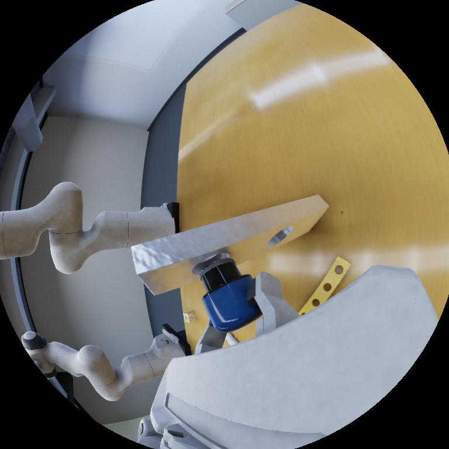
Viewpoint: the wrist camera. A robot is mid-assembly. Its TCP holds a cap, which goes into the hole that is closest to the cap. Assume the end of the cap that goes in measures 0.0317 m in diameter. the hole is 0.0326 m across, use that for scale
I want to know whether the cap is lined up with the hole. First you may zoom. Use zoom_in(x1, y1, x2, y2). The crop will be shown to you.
zoom_in(160, 240, 280, 360)
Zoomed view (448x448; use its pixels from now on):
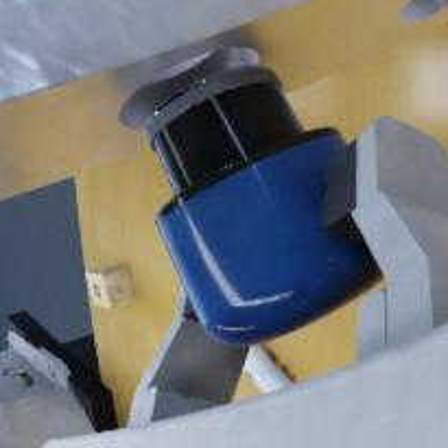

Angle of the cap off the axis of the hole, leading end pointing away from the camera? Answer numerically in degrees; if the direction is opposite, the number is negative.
+1.1

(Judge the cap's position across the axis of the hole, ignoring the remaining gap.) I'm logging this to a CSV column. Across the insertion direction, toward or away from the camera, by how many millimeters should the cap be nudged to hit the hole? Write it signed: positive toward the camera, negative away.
5

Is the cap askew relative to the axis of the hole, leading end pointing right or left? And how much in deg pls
0.5° right

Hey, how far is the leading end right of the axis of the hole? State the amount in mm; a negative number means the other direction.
+3

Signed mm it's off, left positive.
-3 mm
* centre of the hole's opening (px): (190, 91)
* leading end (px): (209, 101)
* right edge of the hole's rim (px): (258, 57)
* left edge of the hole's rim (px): (121, 124)
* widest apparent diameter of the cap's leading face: 135 px
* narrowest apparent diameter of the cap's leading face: 45 px
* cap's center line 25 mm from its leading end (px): (260, 201)
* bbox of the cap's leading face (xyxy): [146, 63, 269, 134]
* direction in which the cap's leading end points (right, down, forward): [-0.44, -0.73, 0.52]
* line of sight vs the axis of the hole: 70.1°
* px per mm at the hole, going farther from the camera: 1.6
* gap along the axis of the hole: 2 mm
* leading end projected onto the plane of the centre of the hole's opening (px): (204, 92)
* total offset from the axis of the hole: 6 mm
